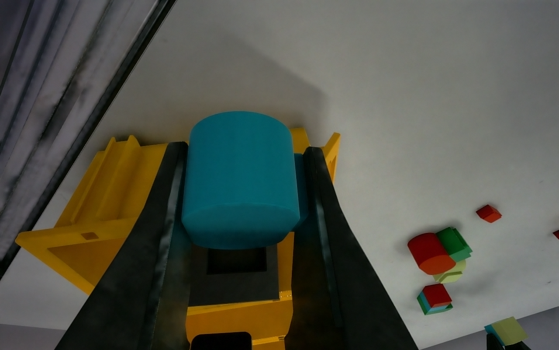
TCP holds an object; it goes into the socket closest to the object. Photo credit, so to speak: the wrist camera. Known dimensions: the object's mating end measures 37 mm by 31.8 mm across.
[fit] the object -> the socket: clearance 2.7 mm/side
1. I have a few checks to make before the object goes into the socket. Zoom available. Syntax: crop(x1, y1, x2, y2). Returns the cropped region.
crop(140, 90, 350, 300)
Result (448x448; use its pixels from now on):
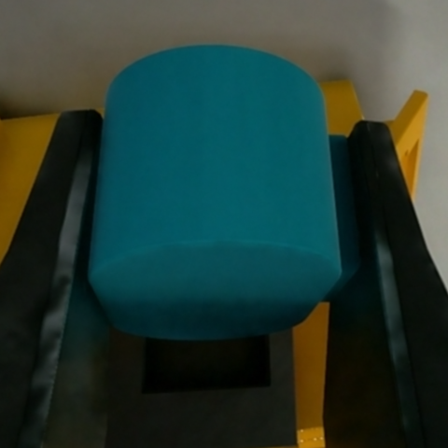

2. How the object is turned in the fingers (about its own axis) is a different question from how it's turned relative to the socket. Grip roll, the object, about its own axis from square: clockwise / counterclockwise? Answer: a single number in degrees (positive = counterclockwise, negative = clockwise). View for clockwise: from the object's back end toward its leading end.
0.9

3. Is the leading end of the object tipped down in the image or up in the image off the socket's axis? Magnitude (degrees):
11.1 degrees down

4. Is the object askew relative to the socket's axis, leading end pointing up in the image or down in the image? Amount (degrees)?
11.1 degrees down

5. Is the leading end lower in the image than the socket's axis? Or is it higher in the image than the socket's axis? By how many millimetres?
13.2 mm higher

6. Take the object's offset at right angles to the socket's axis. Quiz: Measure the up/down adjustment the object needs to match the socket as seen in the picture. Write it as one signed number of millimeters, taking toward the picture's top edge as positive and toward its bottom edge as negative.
-13.2 mm

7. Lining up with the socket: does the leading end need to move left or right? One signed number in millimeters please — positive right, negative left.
1.2

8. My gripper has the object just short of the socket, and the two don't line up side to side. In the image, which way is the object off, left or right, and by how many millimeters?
Left, 1.2 mm

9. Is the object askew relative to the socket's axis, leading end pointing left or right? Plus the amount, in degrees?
0.4 degrees left

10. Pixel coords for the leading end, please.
[208, 272]

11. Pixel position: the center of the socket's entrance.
[207, 332]

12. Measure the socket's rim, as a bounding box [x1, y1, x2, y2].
[141, 275, 270, 394]

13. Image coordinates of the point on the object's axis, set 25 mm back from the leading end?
[213, 234]

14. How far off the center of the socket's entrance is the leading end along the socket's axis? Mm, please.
Can't tell exactly from nearly end-on: roughly 57 to 78 mm. A look from the side would settle it.

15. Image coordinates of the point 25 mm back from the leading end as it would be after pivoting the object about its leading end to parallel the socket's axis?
[211, 258]

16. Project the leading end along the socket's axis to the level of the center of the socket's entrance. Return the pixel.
[205, 292]
